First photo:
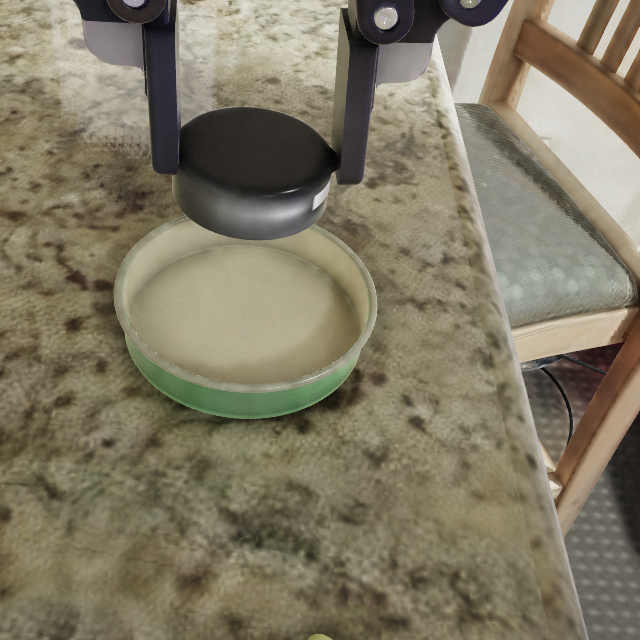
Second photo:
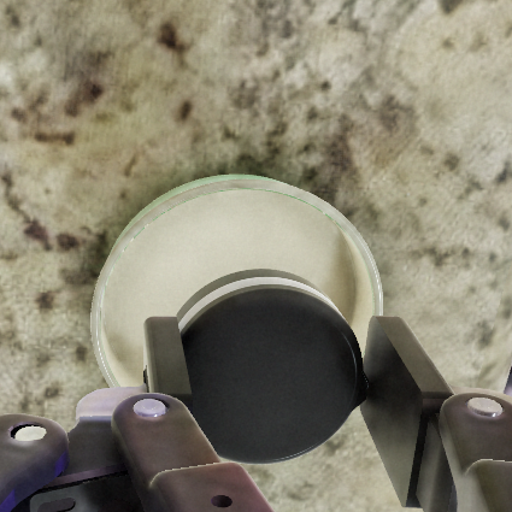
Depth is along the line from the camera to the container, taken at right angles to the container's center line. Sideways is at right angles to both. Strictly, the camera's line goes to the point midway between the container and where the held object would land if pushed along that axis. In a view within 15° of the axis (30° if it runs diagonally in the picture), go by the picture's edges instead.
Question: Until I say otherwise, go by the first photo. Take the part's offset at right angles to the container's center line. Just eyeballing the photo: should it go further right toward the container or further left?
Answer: It should go further right.
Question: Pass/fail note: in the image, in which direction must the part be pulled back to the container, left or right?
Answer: Right
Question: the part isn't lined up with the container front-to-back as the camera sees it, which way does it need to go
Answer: forward, toward the camera
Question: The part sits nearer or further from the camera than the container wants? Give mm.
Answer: Further, 5.3 mm.
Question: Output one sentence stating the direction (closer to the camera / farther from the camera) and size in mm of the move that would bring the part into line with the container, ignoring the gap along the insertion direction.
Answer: Move it 5.3 mm closer to the camera.
